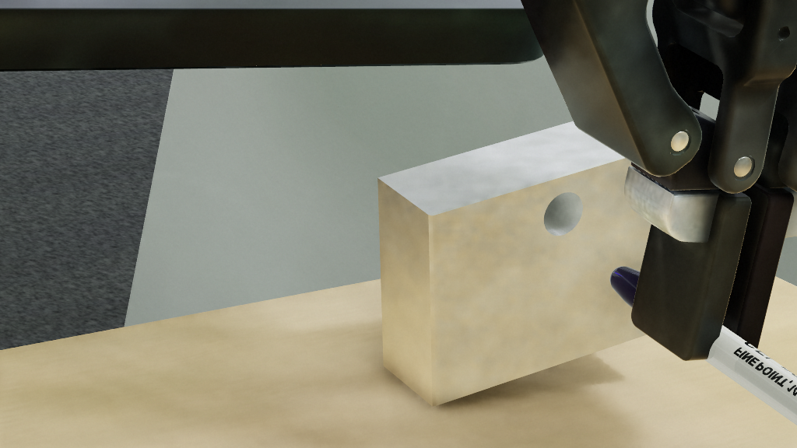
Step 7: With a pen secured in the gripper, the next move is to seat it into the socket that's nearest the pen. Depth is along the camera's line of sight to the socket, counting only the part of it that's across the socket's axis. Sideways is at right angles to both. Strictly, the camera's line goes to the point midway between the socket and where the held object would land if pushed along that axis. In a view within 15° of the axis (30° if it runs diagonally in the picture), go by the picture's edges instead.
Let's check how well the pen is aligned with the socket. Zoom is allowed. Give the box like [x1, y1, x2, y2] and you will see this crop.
[510, 160, 670, 320]
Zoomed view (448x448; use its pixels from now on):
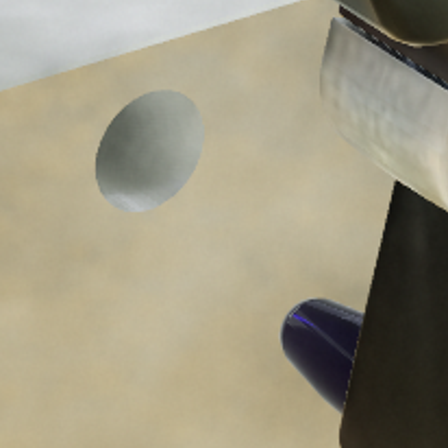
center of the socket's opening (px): (149, 151)
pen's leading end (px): (301, 324)
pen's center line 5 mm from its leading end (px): (337, 349)
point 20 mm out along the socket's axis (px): (291, 248)
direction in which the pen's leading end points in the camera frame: [-0.51, -0.39, 0.77]
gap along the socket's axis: 23.6 mm
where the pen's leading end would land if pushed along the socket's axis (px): (133, 207)
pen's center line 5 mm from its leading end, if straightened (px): (338, 349)
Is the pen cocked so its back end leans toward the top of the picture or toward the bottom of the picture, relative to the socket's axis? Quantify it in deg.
0°
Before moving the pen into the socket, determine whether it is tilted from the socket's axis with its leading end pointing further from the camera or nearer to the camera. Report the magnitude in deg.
further, 1°
